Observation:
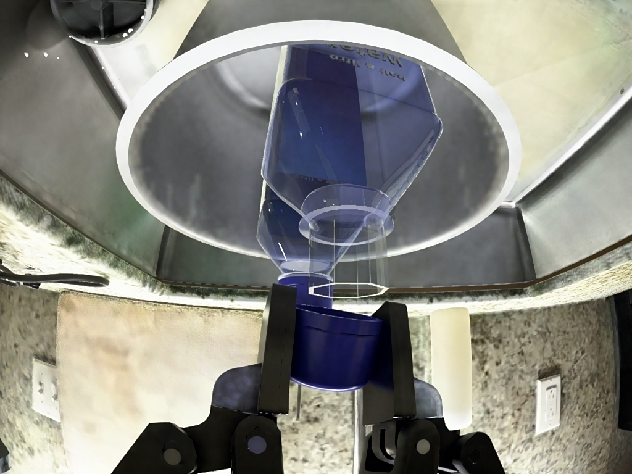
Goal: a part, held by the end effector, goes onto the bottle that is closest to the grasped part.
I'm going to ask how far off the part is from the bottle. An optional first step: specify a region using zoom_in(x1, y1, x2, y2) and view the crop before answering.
zoom_in(240, 230, 430, 420)
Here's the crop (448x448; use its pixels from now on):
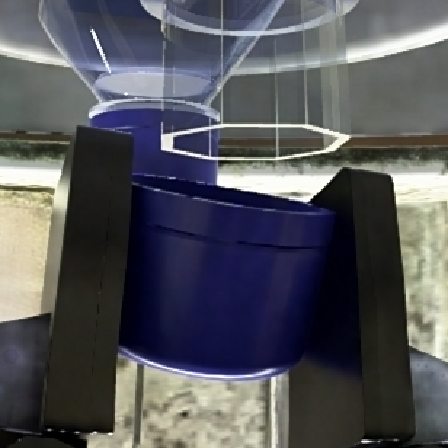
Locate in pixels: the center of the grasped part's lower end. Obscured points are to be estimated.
(221, 193)
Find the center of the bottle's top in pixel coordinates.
(253, 144)
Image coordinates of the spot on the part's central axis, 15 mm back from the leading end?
(201, 298)
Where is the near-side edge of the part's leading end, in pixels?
(213, 202)
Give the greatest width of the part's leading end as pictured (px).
231 px
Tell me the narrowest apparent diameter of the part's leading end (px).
18 px
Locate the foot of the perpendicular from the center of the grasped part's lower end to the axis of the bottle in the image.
(253, 189)
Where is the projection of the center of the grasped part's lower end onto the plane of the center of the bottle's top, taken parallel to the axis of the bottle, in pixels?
(221, 149)
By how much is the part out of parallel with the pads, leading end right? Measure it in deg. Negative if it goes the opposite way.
+0.3
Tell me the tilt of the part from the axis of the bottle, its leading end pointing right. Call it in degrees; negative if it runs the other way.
+10.2
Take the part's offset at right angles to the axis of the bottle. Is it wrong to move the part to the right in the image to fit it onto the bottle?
No
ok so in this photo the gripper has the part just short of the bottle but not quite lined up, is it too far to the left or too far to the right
too far to the left
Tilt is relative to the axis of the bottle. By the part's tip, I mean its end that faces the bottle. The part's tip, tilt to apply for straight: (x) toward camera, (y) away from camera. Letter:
y
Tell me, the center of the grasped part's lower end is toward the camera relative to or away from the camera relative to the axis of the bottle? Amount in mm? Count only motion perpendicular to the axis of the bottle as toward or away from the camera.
Away, 3.5 mm
